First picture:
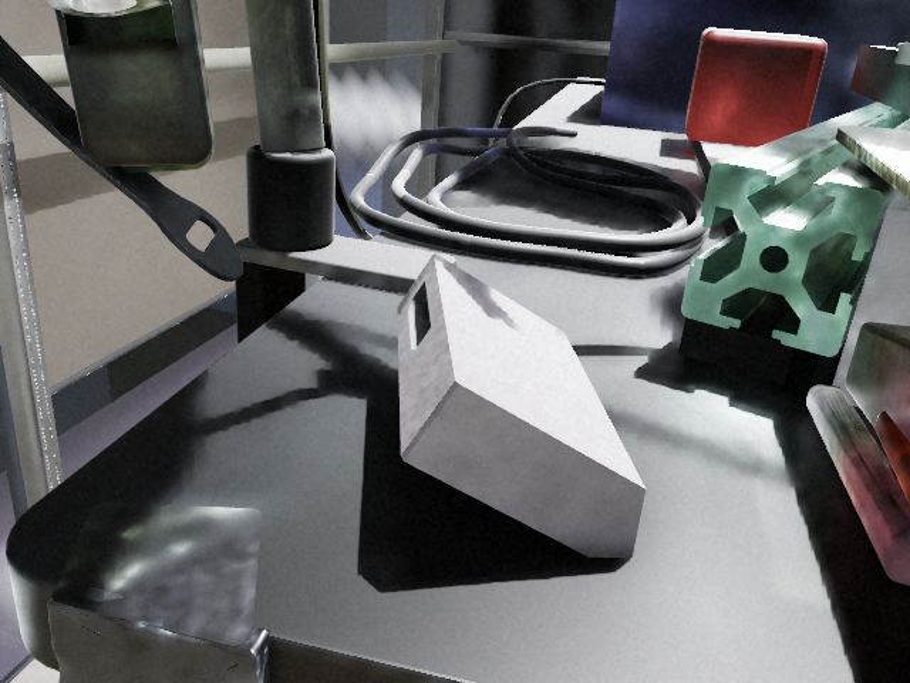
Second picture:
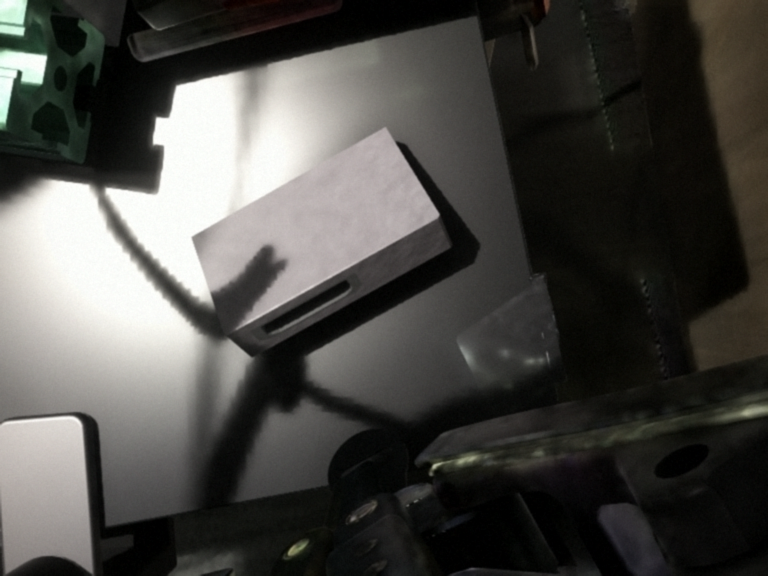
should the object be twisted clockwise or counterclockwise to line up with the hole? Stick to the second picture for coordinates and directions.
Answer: counterclockwise
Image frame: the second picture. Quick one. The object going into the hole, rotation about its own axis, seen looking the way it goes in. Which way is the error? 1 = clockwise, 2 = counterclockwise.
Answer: 1
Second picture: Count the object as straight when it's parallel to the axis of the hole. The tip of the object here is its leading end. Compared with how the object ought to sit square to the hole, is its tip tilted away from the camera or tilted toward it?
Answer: Away from the camera
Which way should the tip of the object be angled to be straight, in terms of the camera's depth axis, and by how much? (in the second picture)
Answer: Toward the camera, 15°
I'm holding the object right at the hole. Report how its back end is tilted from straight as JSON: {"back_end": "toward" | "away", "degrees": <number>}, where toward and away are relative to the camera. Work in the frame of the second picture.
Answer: {"back_end": "toward", "degrees": 15}
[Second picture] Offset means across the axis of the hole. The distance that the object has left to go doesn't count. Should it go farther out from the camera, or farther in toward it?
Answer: Farther in toward the camera, 13.0 mm.
